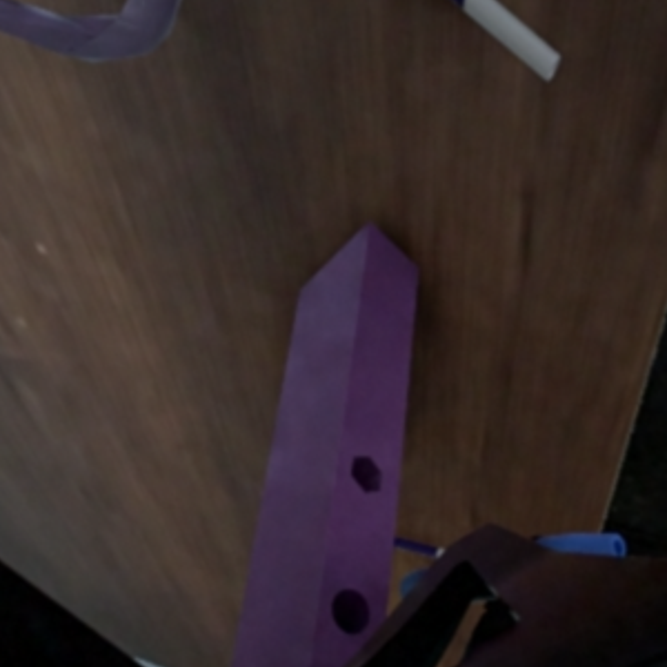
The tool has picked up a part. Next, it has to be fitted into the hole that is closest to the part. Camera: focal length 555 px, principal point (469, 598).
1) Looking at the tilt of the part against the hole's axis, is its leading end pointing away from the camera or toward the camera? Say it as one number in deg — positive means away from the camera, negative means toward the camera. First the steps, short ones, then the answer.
If it were straight, the part would be seen about 45° from end-on
It's seen about 39° from end-on
Its back end leans 45 - 39 = 6° toward the camera, so its leading end points away from the camera
Answer: 6

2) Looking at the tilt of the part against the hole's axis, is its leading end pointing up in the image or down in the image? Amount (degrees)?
3° up

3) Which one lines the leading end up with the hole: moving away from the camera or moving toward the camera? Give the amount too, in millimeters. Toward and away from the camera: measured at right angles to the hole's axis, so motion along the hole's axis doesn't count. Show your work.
Leading end at (414, 590), hole at (351, 611)
Gap along the axis ≈ 20.0 mm
Pushed straight in, it lands at (360, 606)
Its miss has a component of 10.3 px away from the camera
Scale that way ≈ 3.11 px/mm
Offset = 10.3 / 3.11 = 3.3 mm
Answer: 3.3 mm toward

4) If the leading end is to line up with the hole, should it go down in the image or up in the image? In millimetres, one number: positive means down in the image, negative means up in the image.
0.4

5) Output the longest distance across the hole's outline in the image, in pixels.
47

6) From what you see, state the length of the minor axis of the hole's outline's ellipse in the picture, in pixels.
37

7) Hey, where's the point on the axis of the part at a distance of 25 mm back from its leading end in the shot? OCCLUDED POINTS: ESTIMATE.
(491, 574)

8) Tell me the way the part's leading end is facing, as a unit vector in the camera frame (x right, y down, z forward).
[-0.69, 0.12, 0.71]

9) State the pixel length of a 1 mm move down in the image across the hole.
4.0

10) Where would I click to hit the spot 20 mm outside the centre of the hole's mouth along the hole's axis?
(404, 595)
